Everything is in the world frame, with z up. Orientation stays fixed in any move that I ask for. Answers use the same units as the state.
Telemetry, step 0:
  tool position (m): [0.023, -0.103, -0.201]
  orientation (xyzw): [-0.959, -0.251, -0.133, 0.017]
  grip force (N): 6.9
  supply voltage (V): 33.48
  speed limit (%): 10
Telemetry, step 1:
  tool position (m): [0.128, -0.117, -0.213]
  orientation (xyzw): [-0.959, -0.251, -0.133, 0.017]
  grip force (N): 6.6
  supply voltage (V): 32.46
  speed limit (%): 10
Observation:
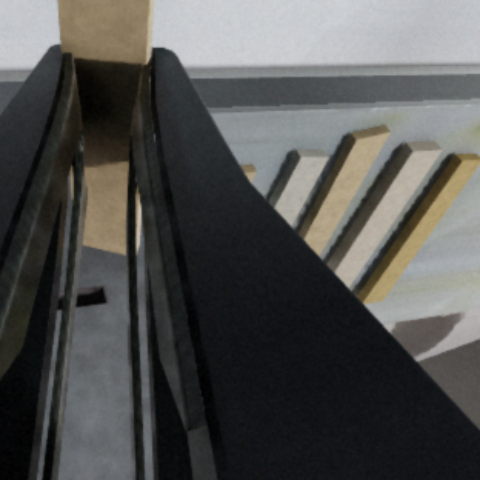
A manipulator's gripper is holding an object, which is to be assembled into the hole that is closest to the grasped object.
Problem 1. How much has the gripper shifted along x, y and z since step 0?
[0.105, -0.014, -0.012]
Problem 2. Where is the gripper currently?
[0.128, -0.117, -0.213]
